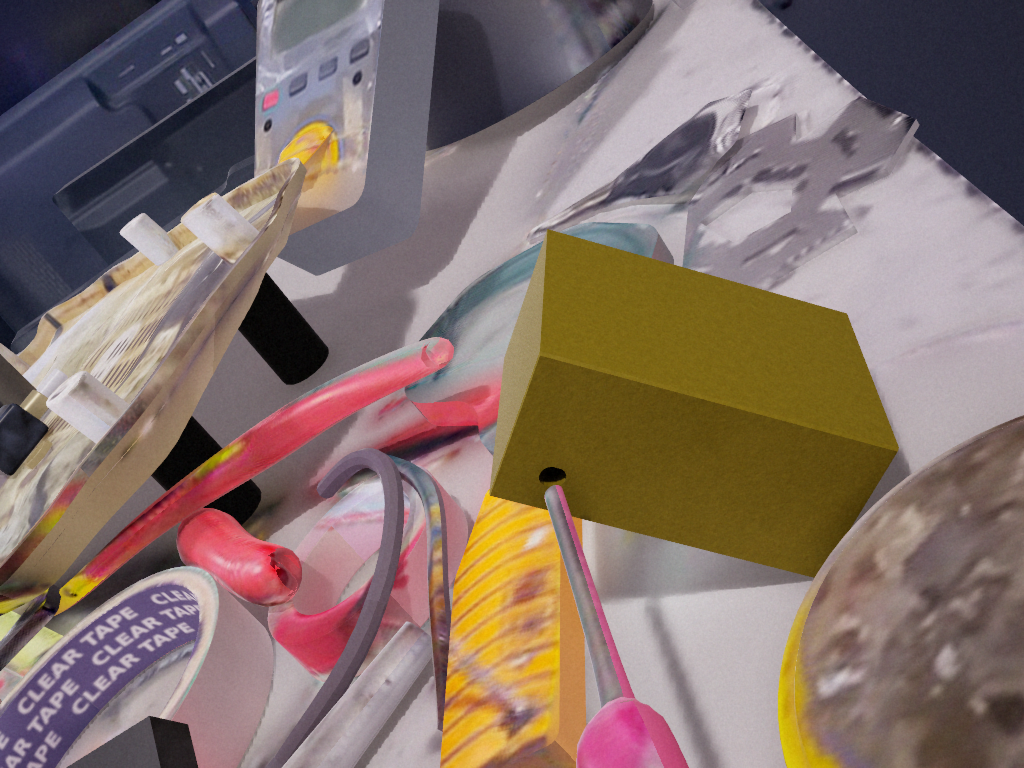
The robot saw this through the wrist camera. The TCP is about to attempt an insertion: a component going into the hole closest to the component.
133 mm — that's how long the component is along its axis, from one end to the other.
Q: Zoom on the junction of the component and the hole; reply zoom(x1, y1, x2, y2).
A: zoom(480, 400, 660, 580)
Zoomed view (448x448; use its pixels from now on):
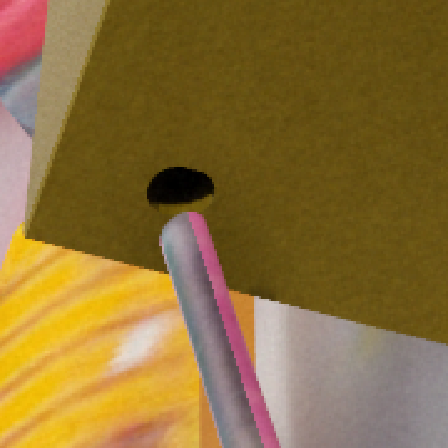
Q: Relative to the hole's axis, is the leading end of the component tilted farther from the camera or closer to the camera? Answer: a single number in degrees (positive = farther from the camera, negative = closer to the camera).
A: 4
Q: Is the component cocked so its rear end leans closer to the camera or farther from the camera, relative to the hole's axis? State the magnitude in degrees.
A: 4 degrees closer
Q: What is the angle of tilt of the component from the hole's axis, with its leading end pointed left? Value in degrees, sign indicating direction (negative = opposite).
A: 13
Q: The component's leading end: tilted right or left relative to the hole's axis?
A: Left
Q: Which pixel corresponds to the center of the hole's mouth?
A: (180, 191)
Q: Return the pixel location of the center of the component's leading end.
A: (182, 231)
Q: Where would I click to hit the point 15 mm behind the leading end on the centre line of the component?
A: (226, 355)
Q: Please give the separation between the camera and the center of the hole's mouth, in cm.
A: 21.1 cm
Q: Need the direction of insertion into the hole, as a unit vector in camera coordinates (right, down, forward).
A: [0.05, -0.56, 0.83]
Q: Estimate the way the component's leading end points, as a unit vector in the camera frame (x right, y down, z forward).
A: [-0.18, -0.49, 0.85]
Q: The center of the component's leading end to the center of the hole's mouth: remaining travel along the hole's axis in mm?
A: 5 mm
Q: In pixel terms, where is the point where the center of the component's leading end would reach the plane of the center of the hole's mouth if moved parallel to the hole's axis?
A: (184, 189)
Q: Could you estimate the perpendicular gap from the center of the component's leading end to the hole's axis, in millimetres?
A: 0
